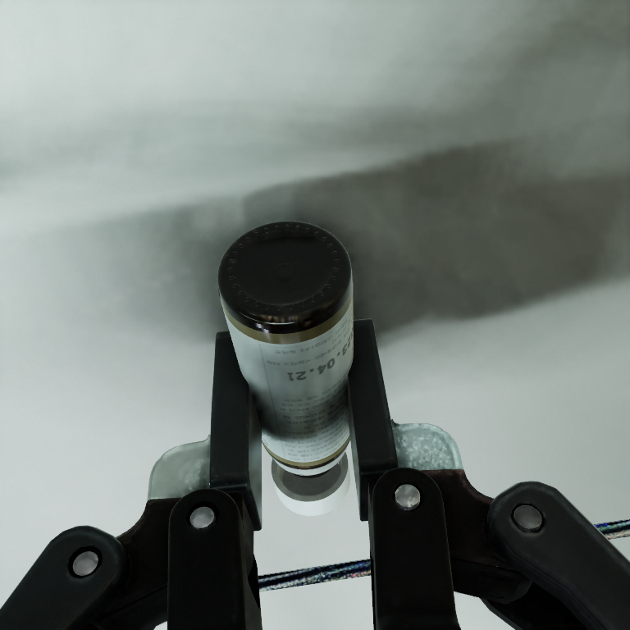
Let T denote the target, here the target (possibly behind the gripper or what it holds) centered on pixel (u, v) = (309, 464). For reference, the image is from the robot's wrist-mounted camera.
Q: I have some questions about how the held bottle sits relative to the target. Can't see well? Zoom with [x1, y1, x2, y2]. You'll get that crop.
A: [200, 280, 440, 520]
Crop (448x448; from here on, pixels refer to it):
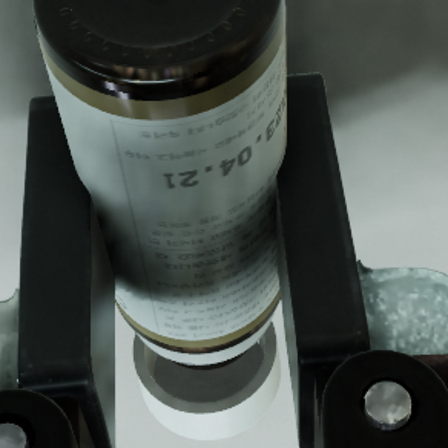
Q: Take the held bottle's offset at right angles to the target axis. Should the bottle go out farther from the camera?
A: No
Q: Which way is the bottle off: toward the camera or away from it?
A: Away from the camera, 1.5 mm.
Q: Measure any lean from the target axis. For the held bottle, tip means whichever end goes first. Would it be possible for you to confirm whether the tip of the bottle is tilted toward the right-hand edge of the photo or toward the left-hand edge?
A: It is tilted toward the left-hand edge.
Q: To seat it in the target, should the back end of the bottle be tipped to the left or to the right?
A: left
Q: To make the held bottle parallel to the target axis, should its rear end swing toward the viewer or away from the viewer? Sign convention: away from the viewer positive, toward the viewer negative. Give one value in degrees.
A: 4.6
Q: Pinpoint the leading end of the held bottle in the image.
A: (204, 317)
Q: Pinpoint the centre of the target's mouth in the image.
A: (204, 345)
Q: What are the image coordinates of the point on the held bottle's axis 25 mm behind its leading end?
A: (193, 235)
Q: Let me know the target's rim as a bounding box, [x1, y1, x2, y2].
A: [145, 292, 264, 401]
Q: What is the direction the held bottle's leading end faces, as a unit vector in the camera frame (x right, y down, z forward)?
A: [0.05, 0.59, 0.80]
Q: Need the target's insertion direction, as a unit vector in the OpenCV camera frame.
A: [0.10, 0.65, 0.76]
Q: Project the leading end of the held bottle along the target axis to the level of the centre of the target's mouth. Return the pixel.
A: (208, 335)
